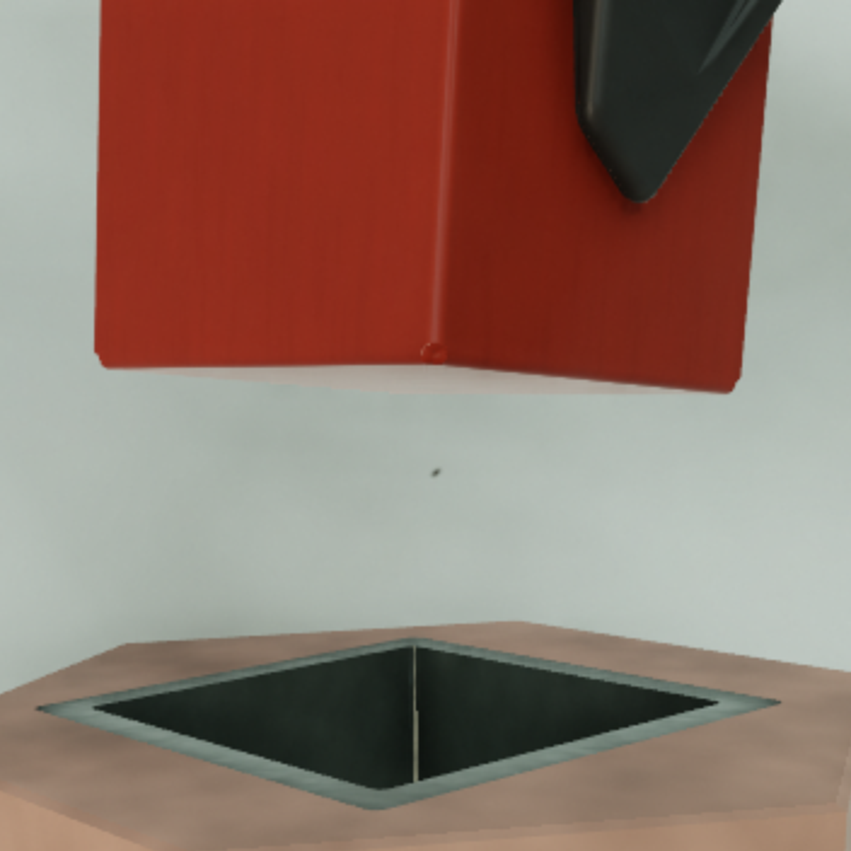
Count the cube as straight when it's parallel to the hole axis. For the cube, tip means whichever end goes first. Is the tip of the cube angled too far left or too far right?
Too far left

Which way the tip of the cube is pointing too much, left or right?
It points too much to the left.

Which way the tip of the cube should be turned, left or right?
It should be turned to the right.

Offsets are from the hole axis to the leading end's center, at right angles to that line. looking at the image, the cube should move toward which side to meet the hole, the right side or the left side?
the left side

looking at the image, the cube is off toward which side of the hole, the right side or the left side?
the right side

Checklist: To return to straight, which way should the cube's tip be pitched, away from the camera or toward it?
The tip should be pitched 4° away from the camera.

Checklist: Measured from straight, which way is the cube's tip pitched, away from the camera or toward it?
The tip is pitched 4° toward the camera.

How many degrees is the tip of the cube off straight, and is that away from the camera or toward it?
4°, toward the camera
